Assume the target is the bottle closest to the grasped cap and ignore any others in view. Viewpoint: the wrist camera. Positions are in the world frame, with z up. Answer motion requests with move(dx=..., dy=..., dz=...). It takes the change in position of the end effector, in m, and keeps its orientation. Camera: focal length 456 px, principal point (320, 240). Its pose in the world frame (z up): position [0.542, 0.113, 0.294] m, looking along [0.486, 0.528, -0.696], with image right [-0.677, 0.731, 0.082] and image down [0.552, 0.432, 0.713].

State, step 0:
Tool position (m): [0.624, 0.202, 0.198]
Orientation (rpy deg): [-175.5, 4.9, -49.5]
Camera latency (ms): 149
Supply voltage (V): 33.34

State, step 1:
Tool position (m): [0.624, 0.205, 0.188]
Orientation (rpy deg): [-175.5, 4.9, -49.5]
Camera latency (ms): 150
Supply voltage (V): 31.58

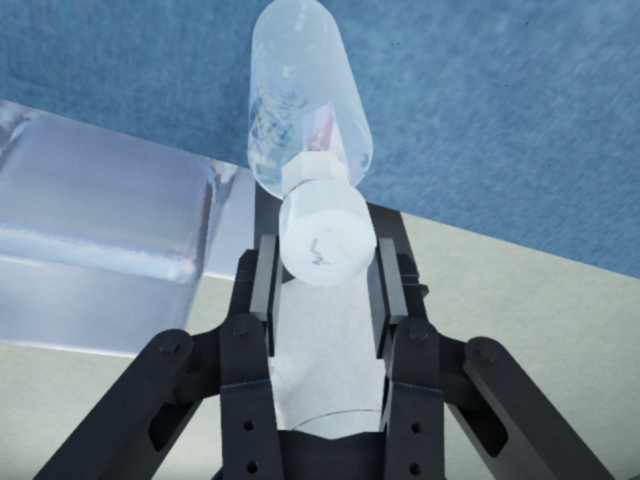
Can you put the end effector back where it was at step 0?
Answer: move(dx=0.000, dy=-0.003, dz=0.010)
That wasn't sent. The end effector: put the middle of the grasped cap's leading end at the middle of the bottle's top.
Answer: move(dx=0.001, dy=-0.001, dz=-0.005)
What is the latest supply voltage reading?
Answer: 31.58 V
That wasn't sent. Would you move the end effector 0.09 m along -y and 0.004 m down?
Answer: move(dx=0.000, dy=-0.090, dz=-0.004)
